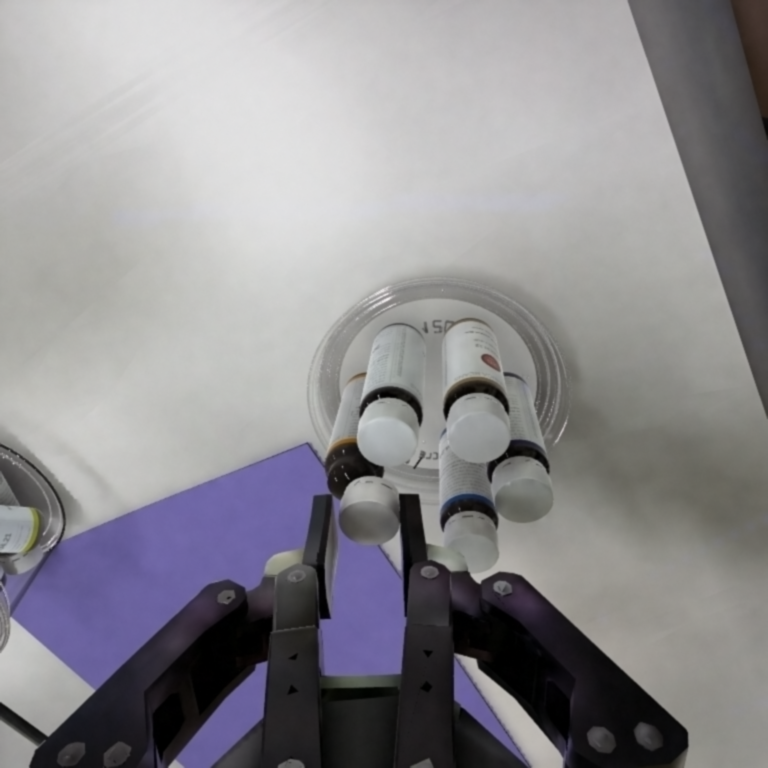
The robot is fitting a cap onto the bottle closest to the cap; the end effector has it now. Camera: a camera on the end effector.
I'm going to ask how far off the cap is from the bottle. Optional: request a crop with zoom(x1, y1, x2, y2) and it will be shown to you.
zoom(310, 450, 480, 620)
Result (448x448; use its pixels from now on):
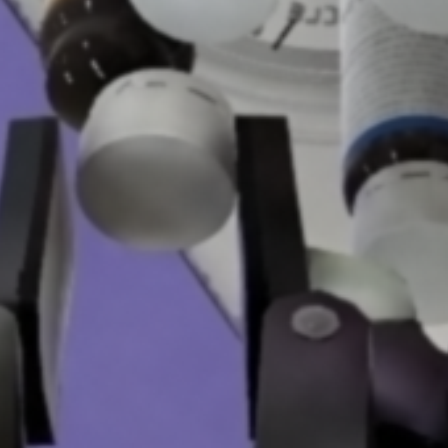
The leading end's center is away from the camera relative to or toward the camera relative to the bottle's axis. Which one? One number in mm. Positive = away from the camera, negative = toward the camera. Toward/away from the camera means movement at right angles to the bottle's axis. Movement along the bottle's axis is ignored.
-3
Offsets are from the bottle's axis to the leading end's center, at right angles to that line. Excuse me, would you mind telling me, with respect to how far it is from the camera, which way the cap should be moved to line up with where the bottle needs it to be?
Farther from the camera
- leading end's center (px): (163,126)
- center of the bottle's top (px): (107,91)
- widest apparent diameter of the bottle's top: 126 px
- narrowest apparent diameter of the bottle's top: 97 px
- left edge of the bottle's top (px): (45,81)
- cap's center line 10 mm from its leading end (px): (157,176)
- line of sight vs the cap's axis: 42°
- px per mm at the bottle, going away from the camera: 5.4
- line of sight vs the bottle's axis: 40°
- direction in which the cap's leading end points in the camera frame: [0.07, -0.51, 0.86]
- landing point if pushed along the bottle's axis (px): (169,85)
